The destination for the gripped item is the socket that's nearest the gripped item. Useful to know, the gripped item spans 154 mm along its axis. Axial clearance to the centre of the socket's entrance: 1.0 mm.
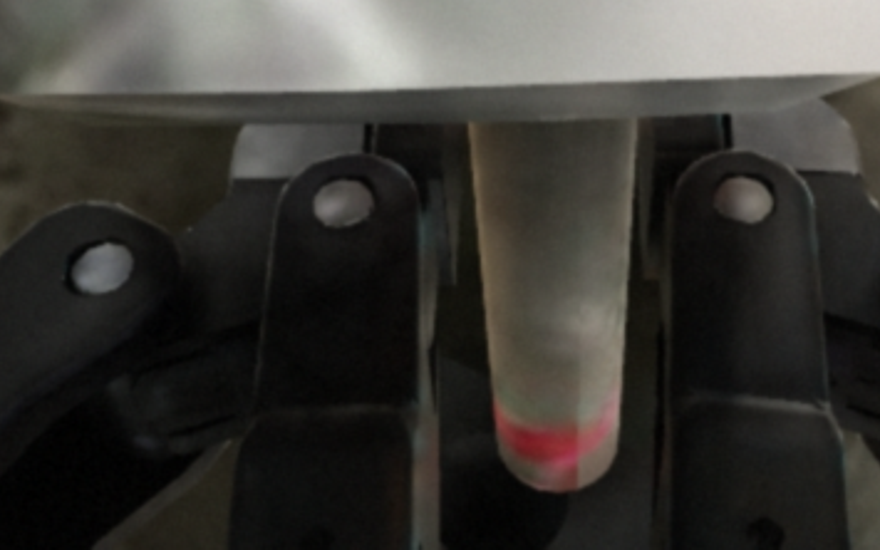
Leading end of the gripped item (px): (557, 438)
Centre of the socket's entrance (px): (495, 495)
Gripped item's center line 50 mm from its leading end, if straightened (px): (591, 232)
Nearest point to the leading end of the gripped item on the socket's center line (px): (495, 492)
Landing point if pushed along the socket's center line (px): (557, 441)

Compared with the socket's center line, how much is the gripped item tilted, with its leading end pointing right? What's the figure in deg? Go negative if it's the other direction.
+6

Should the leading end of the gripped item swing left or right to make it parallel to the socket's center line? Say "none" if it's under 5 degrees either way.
Left

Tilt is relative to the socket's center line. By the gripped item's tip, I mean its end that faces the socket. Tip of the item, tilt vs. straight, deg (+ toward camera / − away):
-2°

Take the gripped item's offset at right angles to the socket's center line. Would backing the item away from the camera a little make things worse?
Yes
